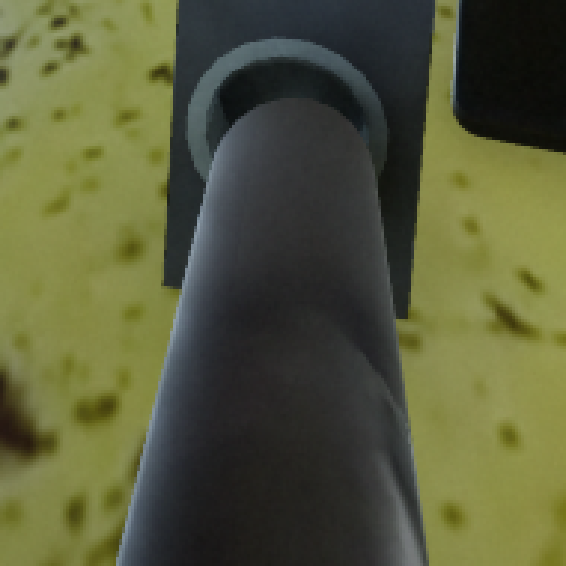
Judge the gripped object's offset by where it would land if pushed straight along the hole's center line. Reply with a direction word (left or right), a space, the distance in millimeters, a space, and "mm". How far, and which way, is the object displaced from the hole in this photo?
right 3 mm
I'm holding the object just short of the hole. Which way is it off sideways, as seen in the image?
Right.
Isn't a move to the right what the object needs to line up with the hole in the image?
No
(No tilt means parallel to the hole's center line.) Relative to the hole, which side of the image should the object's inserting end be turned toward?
Right
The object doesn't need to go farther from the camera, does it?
No, it doesn't.
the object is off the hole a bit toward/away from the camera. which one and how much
away, 5 mm
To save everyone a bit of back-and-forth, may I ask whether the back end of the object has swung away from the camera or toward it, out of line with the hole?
Toward
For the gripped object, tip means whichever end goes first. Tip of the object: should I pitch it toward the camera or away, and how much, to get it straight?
Toward, 14.4°
